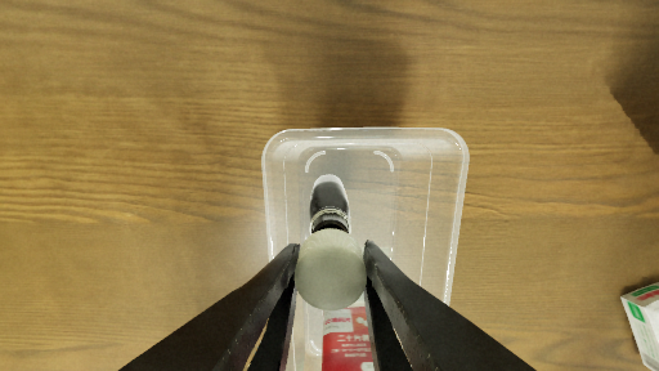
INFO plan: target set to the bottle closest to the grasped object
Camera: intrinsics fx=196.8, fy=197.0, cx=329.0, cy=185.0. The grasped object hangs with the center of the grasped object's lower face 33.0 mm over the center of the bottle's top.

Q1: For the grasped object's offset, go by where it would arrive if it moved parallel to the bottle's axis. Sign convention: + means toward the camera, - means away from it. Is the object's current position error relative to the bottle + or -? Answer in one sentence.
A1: The error is +.
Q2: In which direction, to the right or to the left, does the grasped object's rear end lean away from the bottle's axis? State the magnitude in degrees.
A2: 1 degree left
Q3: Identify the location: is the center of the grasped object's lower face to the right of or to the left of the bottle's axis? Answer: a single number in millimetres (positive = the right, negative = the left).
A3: 0
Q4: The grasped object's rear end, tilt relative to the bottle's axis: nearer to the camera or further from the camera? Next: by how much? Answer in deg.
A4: 2 degrees nearer
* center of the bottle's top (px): (330, 237)
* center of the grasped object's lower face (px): (330, 258)
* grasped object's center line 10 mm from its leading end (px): (330, 271)
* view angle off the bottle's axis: 27 degrees
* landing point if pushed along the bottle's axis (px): (330, 228)
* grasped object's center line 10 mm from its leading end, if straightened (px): (331, 272)
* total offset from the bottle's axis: 7 mm
